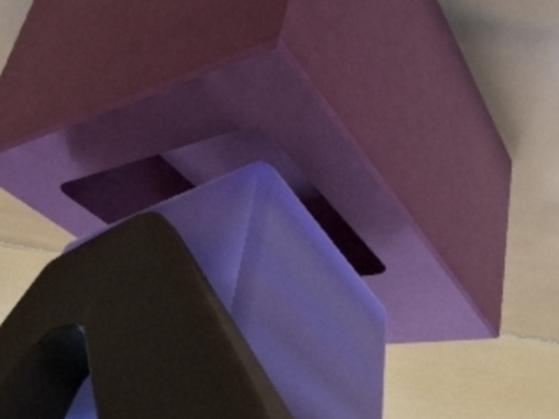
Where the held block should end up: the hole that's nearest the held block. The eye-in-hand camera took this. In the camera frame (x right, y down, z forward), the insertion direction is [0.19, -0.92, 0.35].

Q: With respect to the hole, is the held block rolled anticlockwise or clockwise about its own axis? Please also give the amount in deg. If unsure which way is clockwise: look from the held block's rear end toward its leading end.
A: Anticlockwise, 1 degree
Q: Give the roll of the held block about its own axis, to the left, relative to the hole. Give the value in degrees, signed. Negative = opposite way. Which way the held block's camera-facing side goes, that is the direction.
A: +1
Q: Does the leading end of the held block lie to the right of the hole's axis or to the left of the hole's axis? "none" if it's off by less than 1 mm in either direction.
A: Right
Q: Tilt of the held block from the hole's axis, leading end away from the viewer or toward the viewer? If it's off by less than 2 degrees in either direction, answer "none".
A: Away
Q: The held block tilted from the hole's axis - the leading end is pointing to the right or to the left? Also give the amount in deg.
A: Left, 1 degree
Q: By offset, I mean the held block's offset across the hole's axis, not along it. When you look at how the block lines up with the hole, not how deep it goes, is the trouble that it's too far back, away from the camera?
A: No
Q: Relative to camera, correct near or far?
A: Far
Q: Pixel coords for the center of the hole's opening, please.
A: [226, 230]
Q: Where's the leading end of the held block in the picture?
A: [230, 274]
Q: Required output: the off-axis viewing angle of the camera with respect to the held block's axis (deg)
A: 52 degrees
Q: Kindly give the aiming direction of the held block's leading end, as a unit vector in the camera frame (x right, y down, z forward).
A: [0.12, -0.83, 0.54]
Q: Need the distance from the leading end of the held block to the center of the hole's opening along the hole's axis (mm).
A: 8.1 mm
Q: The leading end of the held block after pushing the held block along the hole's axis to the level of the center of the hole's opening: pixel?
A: [244, 218]
